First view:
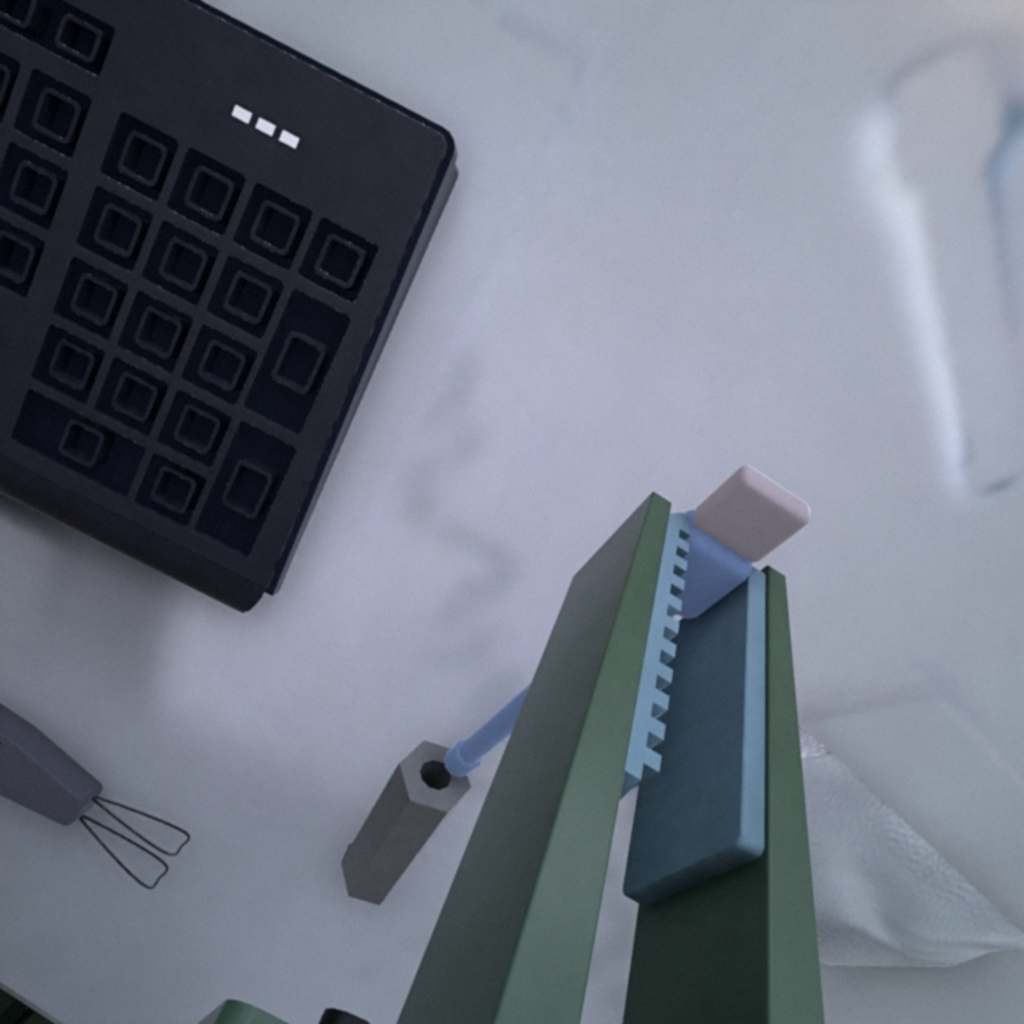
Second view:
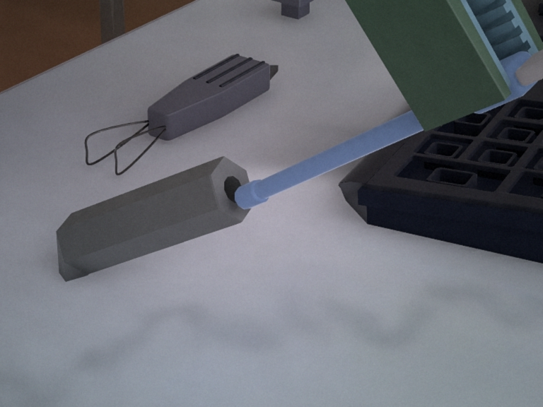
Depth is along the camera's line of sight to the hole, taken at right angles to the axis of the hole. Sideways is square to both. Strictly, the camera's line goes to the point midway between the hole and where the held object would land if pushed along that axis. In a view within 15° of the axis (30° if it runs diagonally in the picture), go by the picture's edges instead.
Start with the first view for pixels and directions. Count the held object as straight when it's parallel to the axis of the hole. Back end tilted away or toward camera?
toward
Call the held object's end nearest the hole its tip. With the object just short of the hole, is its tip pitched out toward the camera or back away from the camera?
Back away from the camera
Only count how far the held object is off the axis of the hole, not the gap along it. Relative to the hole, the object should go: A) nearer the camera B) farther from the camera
A
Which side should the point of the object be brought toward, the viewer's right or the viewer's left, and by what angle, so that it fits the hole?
The viewer's right, 7°
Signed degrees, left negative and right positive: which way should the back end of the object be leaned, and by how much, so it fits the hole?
-7°
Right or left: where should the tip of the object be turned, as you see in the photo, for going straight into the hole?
right
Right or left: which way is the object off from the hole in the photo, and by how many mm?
Right, 3 mm
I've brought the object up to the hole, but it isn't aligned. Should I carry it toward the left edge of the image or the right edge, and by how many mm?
The left edge, 3 mm
